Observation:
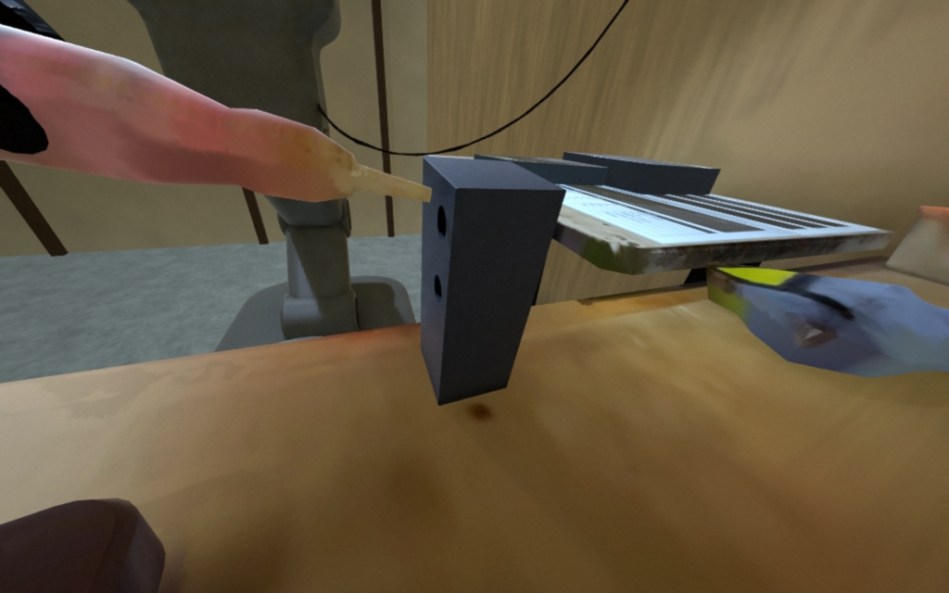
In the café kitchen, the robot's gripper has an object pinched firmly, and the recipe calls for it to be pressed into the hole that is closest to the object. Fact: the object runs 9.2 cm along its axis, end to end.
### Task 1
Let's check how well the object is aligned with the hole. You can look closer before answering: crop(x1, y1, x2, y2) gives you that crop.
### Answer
crop(310, 100, 510, 300)
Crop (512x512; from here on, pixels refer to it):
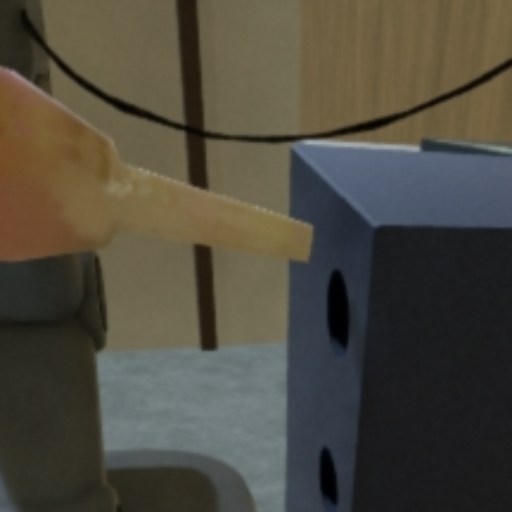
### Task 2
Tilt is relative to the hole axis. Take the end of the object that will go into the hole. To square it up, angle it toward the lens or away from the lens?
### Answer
Away from the lens
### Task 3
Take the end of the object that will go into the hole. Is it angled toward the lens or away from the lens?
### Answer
Toward the lens
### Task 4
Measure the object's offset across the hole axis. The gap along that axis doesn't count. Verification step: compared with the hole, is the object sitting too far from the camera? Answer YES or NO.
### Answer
NO
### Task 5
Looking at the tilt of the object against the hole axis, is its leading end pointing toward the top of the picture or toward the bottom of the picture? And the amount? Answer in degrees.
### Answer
Down, 12°
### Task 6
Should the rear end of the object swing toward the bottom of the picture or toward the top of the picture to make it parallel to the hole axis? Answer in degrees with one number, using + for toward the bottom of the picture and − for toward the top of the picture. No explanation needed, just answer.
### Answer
+12
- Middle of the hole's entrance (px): x=337, y=315
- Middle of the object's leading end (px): x=310, y=243
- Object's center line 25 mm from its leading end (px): x=42, y=186
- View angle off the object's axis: 87°
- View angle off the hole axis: 74°
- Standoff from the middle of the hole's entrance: 3 mm
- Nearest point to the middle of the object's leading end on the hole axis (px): x=310, y=315
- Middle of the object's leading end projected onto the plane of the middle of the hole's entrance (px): x=339, y=243
